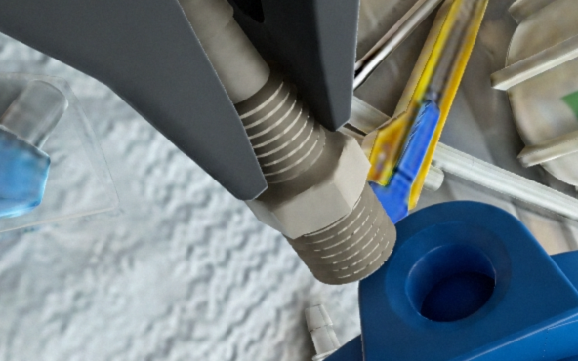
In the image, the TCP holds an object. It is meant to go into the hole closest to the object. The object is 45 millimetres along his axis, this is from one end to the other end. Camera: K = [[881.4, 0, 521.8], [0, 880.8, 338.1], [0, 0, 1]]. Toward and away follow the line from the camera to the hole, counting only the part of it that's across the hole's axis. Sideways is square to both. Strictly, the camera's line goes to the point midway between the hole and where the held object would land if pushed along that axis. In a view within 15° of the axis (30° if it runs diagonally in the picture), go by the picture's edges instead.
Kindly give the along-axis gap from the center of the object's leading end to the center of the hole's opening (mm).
8.1
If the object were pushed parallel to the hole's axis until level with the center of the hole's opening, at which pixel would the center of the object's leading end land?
[373, 282]
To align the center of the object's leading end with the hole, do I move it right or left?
Right
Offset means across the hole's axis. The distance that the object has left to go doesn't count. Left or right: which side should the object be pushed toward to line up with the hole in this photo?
right
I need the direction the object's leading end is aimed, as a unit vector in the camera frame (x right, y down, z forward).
[0.32, 0.60, 0.73]
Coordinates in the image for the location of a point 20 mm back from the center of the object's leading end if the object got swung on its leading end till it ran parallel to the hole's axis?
[300, 161]
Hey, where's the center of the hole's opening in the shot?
[447, 274]
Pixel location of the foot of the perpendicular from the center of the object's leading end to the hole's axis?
[433, 244]
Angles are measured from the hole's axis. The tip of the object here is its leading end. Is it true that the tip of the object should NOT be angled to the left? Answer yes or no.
no
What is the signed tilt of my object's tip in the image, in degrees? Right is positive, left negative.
4°
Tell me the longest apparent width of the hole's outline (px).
117
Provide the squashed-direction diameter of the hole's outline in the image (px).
95
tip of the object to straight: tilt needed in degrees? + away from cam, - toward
+13°
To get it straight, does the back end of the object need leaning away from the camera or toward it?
Toward the camera
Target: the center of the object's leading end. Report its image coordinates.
[355, 252]
